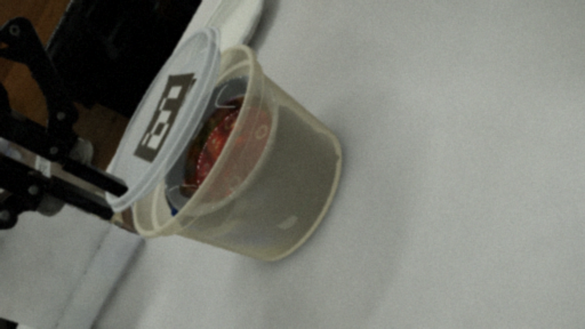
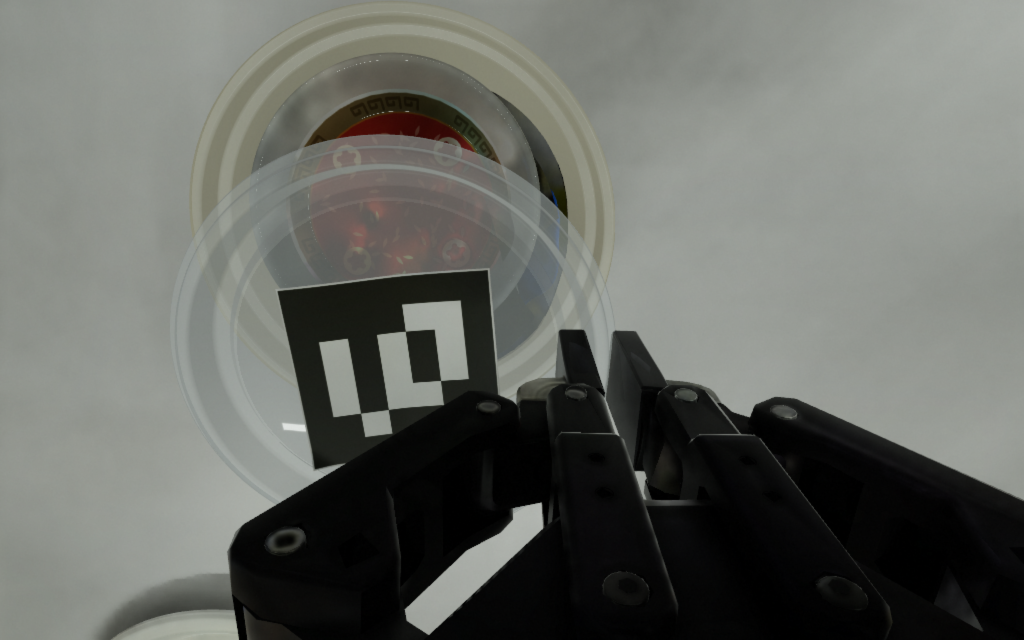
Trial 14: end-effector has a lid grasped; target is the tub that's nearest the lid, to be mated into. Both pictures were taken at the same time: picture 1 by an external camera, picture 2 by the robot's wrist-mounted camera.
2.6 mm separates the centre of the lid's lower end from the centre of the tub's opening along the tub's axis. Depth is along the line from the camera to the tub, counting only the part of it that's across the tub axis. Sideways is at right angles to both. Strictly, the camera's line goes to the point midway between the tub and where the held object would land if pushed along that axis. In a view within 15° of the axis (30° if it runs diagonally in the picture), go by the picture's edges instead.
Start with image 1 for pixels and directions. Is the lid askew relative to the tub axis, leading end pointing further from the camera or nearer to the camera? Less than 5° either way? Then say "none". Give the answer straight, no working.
none

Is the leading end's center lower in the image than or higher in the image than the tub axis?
Higher

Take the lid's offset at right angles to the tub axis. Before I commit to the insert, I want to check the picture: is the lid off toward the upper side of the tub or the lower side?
It's off toward the upper side in the picture.

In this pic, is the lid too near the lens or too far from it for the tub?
Too far

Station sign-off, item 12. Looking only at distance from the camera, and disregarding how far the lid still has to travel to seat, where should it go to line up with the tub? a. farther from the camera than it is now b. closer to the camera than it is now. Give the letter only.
b
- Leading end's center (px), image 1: (171, 122)
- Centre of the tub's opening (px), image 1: (188, 136)
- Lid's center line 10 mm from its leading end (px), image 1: (156, 114)
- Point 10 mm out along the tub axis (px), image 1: (172, 127)
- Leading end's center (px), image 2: (401, 353)
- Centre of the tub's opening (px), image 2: (406, 236)
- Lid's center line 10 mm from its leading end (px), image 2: (396, 368)
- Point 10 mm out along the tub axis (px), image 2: (401, 244)
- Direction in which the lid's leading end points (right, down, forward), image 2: [-0.04, -0.36, 0.93]
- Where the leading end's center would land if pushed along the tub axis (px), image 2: (402, 350)
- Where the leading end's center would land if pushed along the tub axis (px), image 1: (175, 124)
